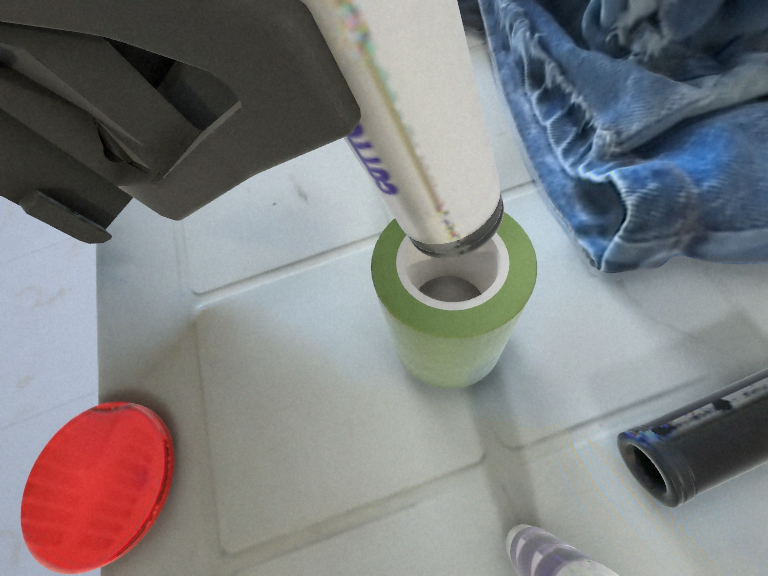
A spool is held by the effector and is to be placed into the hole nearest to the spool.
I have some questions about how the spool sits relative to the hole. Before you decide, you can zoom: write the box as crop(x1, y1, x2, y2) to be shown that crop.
crop(300, 0, 750, 450)
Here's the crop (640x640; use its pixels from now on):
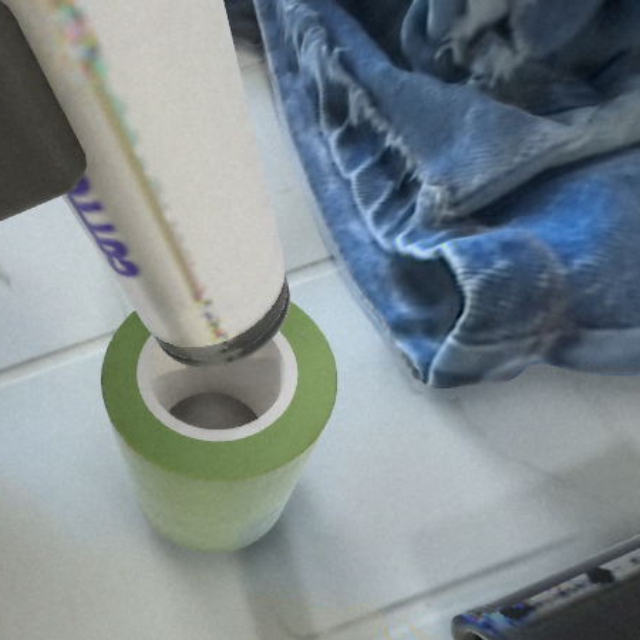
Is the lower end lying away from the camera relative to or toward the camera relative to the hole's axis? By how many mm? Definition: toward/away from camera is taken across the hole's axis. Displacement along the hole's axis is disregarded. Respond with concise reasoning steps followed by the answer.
Lower end at [219, 310], hole at [215, 369]
Gap along the axis ≈ 15.8 mm
Pushed straight in, it lands at [215, 367]
Its miss has a component of 1.1 px away from the camera
Scale that way ≈ 5.04 px/mm
Offset = 1.1 / 5.04 = 0.2 mm
=> Away, 0.2 mm
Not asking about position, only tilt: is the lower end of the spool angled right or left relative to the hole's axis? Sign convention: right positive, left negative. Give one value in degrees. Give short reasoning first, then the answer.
Lower end at [219, 310]
30 mm back along its center line: [140, 127]
If it were straight, that would be at [232, 109]
The difference has a component of 91.5 px left
At about 10.52 px/mm, that's 91.5 / 10.52 = 8.7 mm
Its back end leans asin(8.7 / 30) = 17° that way, so its lower end points right
=> +17
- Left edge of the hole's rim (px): [148, 365]
